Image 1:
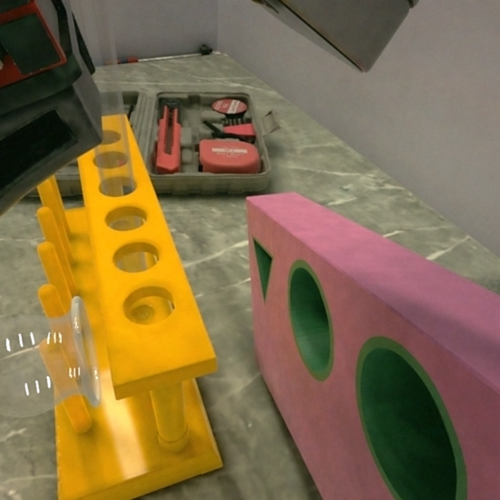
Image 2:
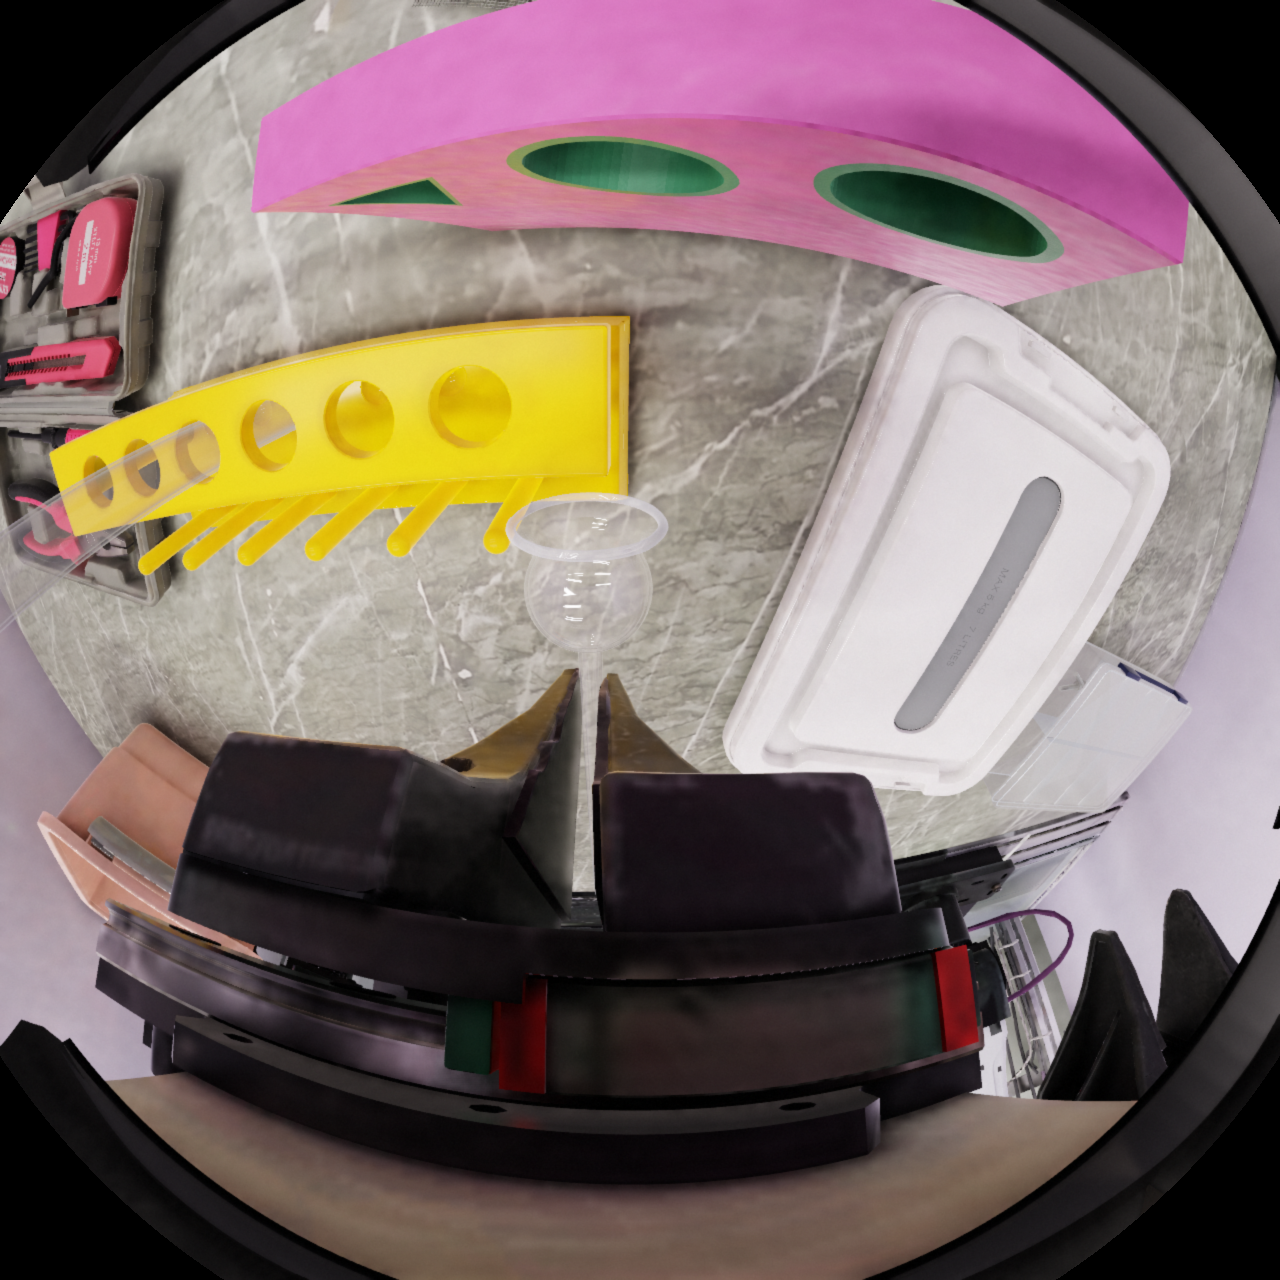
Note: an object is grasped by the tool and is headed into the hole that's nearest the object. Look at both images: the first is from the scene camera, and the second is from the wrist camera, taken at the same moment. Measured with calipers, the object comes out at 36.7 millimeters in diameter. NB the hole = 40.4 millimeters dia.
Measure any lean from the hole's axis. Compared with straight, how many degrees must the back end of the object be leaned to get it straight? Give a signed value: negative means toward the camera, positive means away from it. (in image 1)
+3.1°
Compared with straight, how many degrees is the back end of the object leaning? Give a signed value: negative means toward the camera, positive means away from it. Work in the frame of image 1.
-3.1°
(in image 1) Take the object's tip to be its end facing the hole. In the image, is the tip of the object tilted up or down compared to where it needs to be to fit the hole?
up
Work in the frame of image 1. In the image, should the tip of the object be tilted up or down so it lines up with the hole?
down
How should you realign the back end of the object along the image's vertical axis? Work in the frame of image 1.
Tilt it up
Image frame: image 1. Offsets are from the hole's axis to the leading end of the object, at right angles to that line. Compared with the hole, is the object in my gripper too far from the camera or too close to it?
It's too close to the camera.
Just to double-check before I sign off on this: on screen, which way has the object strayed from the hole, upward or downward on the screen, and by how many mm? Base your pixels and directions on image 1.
Upward, 2.8 mm
